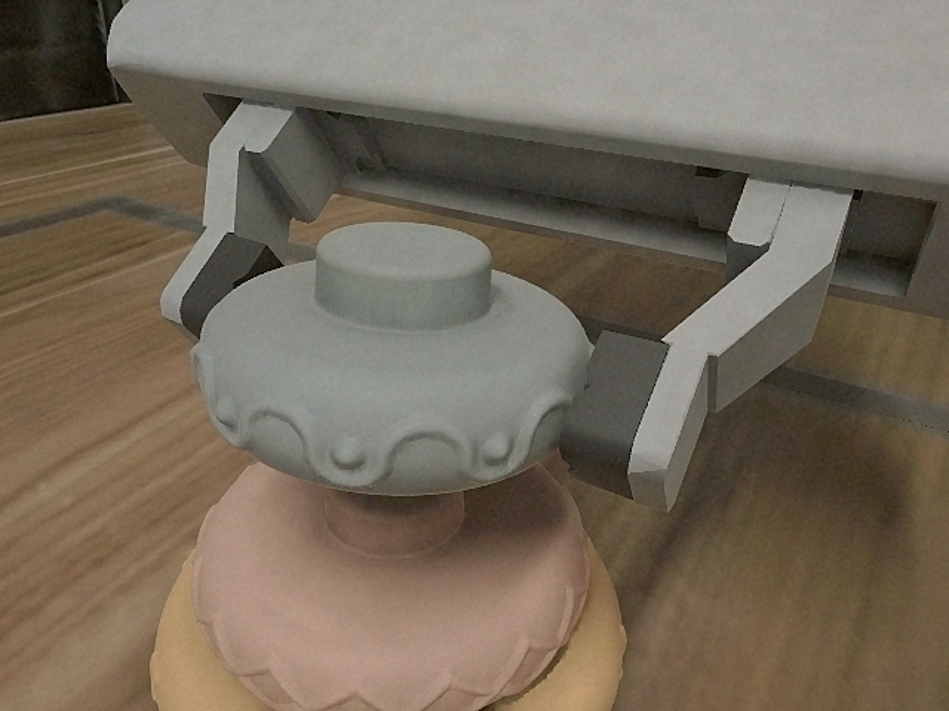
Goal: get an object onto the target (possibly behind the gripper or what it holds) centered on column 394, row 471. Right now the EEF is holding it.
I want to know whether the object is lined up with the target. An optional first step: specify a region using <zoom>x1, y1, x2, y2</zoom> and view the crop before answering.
<zoom>160, 130, 690, 660</zoom>
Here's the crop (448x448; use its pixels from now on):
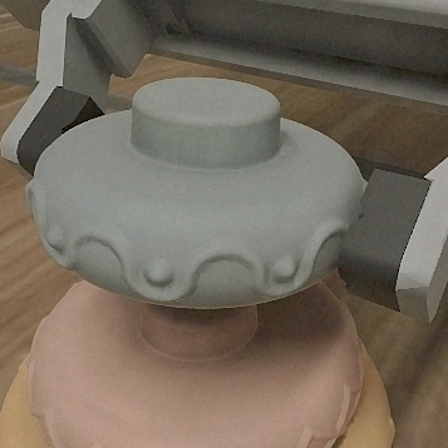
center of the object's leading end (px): x=202, y=229
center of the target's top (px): x=198, y=288
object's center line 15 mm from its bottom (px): x=205, y=157
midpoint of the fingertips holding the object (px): x=186, y=236
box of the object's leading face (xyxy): [51, 172, 345, 316]
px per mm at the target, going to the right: 4.5
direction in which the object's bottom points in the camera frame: [-0.08, 0.91, 0.41]
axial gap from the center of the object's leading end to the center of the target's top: 21 mm
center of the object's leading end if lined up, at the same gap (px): x=196, y=205
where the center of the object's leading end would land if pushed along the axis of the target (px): x=203, y=316

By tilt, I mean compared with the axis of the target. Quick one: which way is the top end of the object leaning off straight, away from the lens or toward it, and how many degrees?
Away from the lens, 4°

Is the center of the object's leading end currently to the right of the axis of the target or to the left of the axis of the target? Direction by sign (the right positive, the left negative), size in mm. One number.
1

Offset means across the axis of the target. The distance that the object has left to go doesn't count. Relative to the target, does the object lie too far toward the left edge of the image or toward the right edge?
It lies too far toward the right edge.

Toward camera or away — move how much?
10 mm away from the camera.

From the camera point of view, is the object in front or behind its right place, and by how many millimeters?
In front, 10 mm

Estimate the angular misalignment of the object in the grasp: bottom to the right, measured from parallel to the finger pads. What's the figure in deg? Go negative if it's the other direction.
-1

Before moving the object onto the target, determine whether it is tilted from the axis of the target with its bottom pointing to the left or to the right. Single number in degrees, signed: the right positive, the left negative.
-3

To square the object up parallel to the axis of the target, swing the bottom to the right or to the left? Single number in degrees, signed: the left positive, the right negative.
-3
